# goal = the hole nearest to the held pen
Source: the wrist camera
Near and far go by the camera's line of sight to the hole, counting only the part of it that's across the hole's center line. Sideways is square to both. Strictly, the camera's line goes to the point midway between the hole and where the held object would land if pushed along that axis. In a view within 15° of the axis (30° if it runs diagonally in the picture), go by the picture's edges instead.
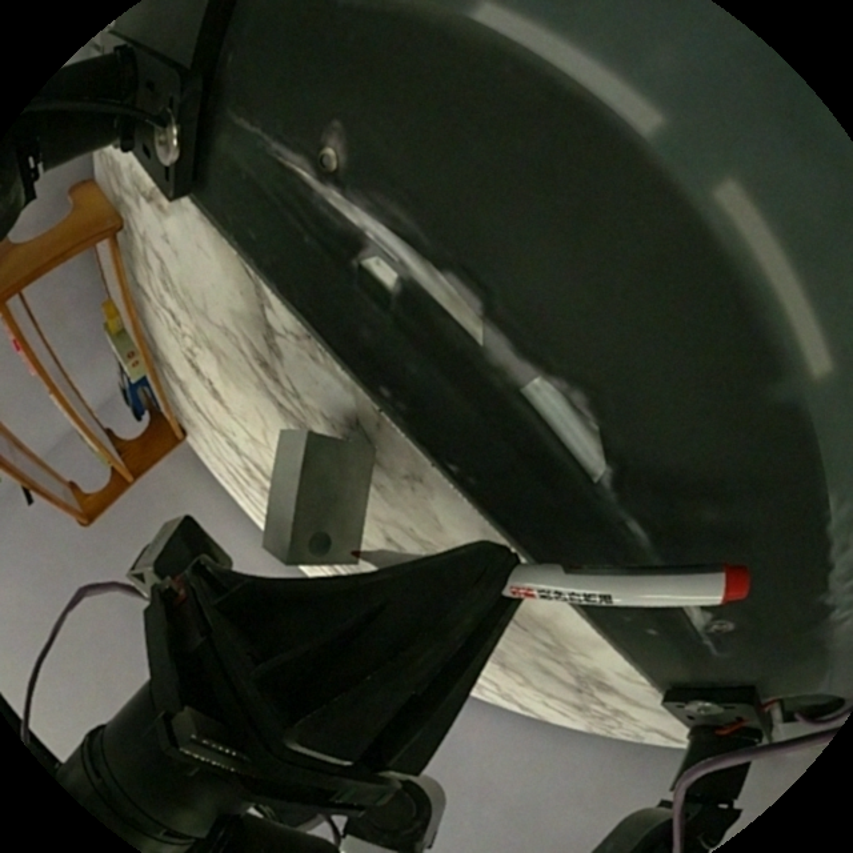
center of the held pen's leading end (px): x=351, y=552
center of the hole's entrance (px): x=320, y=544
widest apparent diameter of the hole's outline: 26 px
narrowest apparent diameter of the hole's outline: 22 px
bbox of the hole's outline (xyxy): [308, 531, 331, 557]
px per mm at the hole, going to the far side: 1.8
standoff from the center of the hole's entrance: 23 mm
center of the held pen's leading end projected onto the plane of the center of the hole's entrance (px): x=322, y=539

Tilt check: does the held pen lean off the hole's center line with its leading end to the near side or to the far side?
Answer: near side

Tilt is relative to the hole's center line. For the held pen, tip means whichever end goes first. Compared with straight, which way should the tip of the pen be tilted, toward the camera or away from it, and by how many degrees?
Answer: Away from the camera, 4°

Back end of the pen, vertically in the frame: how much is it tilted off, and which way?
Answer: 9°, up

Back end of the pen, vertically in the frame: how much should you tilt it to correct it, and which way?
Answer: 9°, down
